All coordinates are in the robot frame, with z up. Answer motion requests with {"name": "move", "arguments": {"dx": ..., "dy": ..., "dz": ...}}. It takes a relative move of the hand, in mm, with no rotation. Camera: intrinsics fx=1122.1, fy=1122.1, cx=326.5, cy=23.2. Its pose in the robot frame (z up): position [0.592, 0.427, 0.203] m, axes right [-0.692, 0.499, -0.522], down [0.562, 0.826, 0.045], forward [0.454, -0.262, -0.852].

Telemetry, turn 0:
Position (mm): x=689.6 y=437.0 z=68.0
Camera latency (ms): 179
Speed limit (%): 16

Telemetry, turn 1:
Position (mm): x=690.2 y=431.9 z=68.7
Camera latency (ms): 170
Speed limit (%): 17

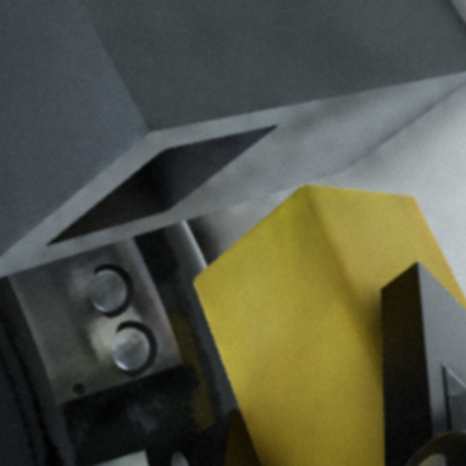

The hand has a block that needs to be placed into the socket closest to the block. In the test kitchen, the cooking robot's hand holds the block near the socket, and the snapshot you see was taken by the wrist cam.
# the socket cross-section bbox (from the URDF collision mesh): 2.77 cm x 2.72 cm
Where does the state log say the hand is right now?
x=690.2 y=431.9 z=68.7

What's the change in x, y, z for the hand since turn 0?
x=0.6 y=-5.1 z=0.7

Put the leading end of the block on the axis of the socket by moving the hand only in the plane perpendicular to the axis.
{"name": "move", "arguments": {"dx": 5.1, "dy": 0.0, "dz": 17.4}}

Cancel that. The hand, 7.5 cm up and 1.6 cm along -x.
{"name": "move", "arguments": {"dx": -16.0, "dy": 0.0, "dz": 75.0}}
